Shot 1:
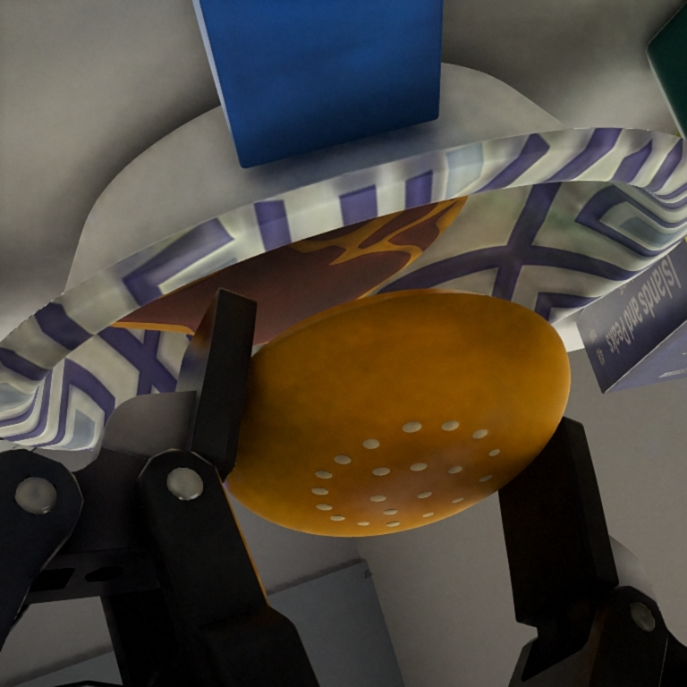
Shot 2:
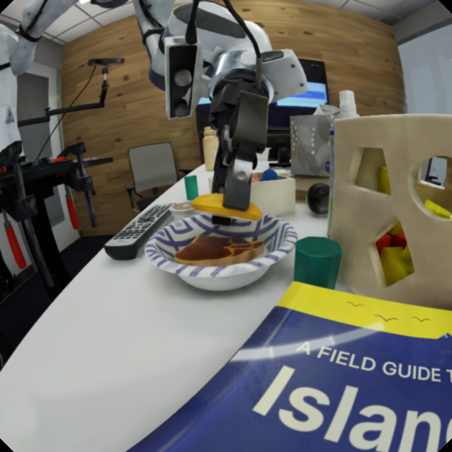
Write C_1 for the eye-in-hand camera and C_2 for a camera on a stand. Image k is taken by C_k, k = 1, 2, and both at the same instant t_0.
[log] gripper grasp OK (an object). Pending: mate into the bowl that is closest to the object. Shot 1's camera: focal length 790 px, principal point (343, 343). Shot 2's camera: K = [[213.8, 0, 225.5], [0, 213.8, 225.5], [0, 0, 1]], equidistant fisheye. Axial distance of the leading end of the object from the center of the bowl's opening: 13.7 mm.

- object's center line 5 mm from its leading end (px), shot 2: (226, 211)
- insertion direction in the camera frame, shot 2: [0.08, 0.93, 0.35]
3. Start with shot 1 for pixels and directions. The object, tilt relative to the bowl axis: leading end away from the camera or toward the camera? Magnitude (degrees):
away, 25°
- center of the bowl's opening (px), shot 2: (220, 231)
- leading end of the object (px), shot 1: (383, 397)
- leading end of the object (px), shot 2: (225, 216)
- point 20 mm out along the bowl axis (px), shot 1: (386, 434)
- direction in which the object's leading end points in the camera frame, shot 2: [-0.18, 0.98, 0.01]
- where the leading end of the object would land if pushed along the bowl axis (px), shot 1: (363, 333)
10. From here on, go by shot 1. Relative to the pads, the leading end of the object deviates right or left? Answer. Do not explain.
left
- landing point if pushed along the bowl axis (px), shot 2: (226, 229)
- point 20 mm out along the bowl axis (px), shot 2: (218, 212)
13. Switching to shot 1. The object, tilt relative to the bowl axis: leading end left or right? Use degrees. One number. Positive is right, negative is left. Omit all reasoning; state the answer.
2
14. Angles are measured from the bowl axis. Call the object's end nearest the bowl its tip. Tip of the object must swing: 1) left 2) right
1
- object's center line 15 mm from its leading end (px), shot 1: (402, 461)
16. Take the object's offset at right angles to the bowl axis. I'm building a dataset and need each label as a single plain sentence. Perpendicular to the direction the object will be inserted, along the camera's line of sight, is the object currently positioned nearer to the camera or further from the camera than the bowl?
It is positioned nearer to the camera.
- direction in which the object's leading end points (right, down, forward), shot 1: [-0.19, -0.76, 0.62]
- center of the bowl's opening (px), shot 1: (357, 344)
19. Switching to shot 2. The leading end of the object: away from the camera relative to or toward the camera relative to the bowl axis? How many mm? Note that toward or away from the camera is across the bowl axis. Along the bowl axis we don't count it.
away, 4.2 mm
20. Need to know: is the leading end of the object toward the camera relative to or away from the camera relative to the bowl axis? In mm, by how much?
away, 4.2 mm
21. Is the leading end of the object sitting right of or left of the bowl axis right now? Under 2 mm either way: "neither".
right
